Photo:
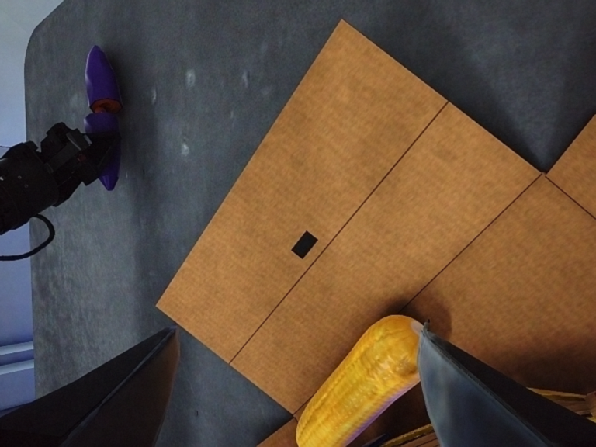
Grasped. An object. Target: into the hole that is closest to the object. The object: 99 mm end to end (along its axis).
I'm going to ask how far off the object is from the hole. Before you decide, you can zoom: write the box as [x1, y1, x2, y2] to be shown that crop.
[40, 80, 140, 180]
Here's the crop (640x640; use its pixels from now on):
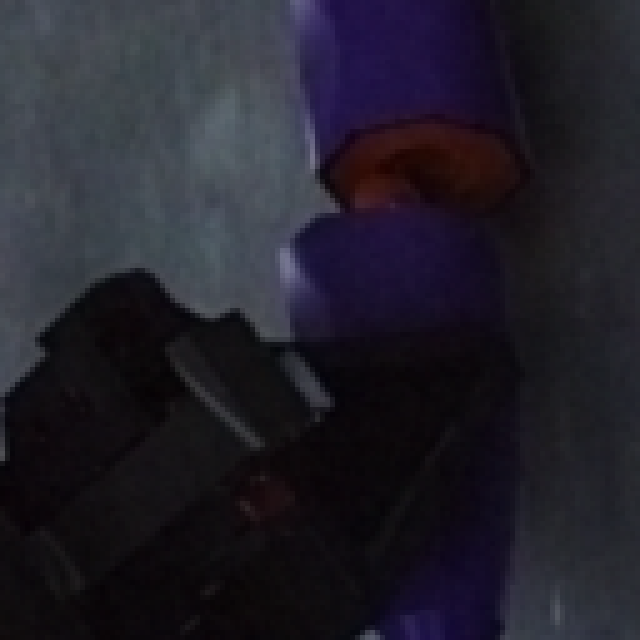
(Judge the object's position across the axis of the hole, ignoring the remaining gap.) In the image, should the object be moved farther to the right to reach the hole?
Yes
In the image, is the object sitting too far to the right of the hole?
No
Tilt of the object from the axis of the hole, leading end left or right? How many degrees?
3° right
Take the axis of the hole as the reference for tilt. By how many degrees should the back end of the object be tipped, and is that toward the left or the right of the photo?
3°, toward the right.
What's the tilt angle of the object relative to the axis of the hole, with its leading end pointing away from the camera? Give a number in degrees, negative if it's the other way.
-5
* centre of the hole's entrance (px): x=425, y=173
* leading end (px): x=384, y=176
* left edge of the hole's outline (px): x=374, y=178
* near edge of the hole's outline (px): x=420, y=146
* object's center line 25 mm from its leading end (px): x=400, y=305
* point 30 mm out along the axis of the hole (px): x=454, y=320
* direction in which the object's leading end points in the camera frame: [-0.20, -0.95, 0.21]
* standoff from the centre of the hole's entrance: 0.6 mm
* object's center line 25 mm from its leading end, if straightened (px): x=407, y=299
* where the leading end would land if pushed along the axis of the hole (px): x=383, y=173
